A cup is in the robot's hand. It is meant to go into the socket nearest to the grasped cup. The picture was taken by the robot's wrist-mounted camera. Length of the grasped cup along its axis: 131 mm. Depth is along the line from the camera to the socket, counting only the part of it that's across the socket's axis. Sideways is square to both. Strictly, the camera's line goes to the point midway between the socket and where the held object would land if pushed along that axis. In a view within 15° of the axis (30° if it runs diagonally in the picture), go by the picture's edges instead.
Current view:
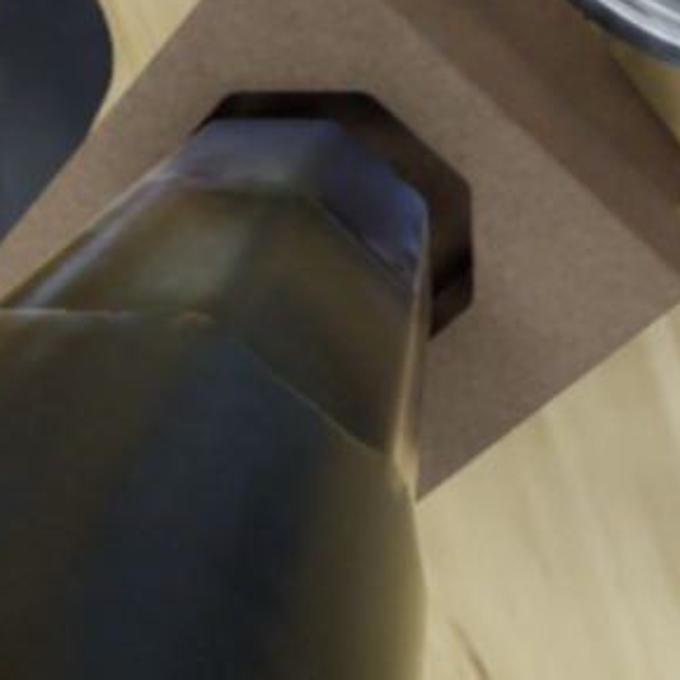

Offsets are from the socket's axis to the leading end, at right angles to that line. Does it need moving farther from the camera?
No.

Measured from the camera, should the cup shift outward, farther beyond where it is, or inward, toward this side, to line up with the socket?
Inward

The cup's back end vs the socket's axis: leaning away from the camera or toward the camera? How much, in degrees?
1° toward
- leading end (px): [290, 249]
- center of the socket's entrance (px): [313, 242]
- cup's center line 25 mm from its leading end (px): [254, 320]
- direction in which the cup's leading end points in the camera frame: [0.13, -0.46, 0.88]
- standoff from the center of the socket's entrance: 1.6 mm
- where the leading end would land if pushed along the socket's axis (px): [292, 245]
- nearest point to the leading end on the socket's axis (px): [312, 246]
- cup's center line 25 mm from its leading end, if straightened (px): [255, 322]
